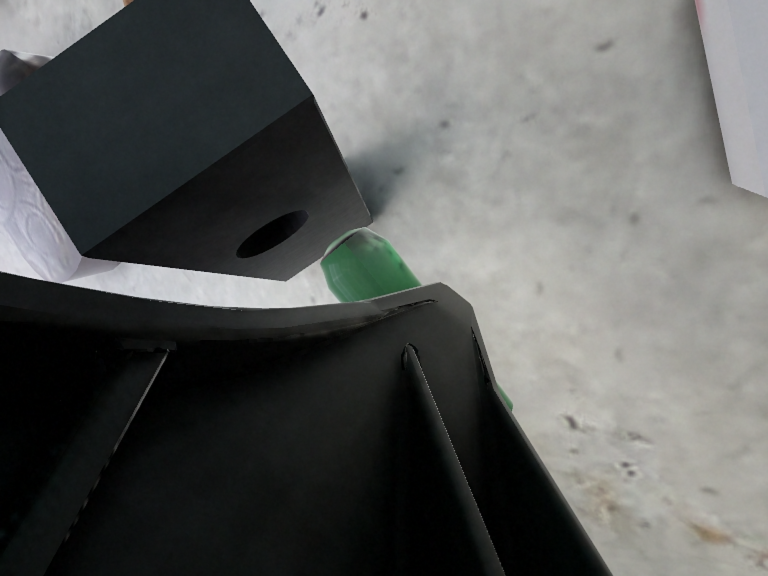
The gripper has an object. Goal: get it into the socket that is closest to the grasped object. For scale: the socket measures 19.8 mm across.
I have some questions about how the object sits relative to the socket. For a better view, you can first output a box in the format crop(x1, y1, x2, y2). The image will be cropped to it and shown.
crop(170, 110, 420, 360)
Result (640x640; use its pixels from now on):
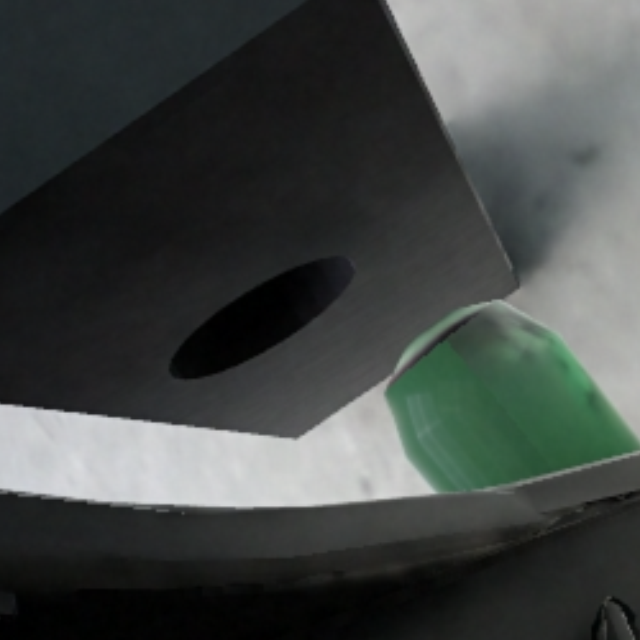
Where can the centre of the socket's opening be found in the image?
(265, 319)
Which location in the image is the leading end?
(429, 330)
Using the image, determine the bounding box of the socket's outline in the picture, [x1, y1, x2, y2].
[168, 256, 355, 380]
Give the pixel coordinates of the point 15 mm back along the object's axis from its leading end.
(530, 455)
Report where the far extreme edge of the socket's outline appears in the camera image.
(285, 339)
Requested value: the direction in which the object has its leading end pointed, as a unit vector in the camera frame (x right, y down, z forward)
[-0.63, -0.78, -0.08]
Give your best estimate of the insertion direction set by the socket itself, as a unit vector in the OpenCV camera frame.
[-0.56, -0.83, 0.05]
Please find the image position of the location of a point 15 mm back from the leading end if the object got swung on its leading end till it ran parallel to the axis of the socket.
(518, 464)
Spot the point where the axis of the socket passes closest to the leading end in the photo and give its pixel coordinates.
(320, 403)
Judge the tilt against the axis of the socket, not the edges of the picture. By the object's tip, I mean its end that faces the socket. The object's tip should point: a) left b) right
b
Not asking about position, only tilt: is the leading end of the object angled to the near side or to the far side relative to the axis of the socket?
Near side
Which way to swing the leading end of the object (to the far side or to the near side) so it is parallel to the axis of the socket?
Far side
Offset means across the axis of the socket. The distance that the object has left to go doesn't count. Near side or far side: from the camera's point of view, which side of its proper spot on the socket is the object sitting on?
Near side
